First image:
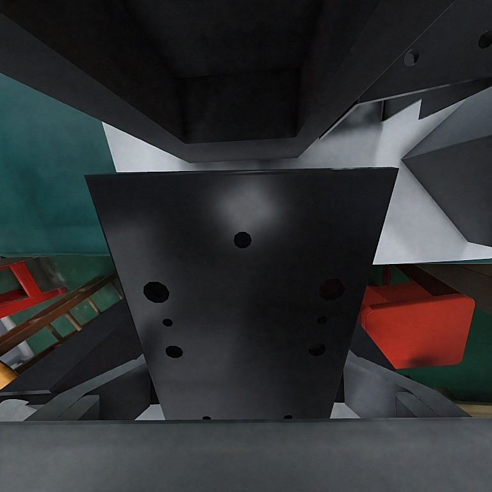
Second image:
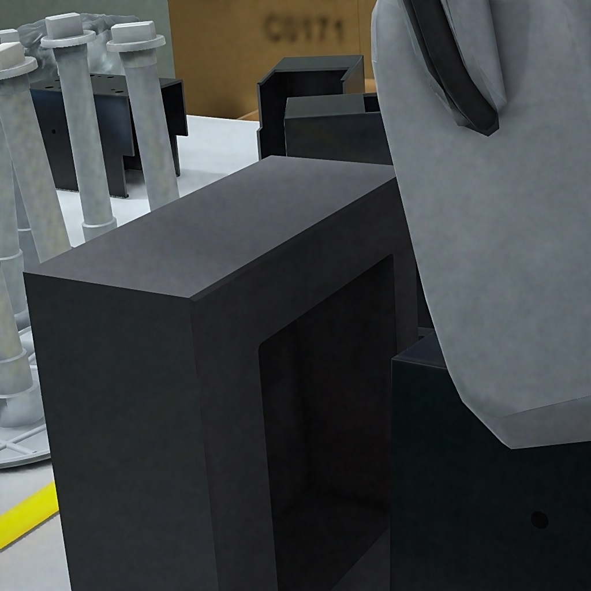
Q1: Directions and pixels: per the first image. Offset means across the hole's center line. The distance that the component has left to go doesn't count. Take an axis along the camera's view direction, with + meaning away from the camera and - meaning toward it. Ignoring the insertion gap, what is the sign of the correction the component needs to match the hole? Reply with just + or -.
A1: -
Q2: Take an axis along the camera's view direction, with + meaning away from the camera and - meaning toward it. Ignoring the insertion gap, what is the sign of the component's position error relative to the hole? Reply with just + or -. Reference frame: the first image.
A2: +
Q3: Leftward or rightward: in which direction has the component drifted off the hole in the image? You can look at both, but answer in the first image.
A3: Rightward
